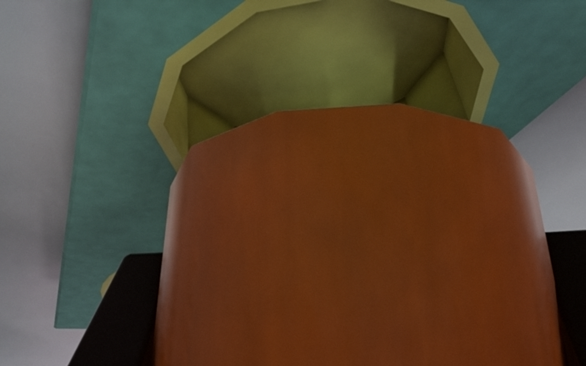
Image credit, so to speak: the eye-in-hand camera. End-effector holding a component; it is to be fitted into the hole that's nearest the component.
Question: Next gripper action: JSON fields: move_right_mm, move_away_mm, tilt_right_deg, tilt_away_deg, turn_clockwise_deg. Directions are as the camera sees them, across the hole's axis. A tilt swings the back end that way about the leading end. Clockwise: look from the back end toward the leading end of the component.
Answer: {"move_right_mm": -1.1, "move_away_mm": 5.2, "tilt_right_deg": 8, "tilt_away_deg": -6, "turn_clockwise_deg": 0}

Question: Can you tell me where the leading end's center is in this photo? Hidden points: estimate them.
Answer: (345,194)

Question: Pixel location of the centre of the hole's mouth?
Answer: (324,123)

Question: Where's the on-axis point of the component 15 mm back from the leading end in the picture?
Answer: (350,314)

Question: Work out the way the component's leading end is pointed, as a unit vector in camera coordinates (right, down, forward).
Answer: [0.01, -0.91, 0.40]

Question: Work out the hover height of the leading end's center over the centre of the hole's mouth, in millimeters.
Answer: 15.7 mm

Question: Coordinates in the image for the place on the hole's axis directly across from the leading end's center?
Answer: (341,214)
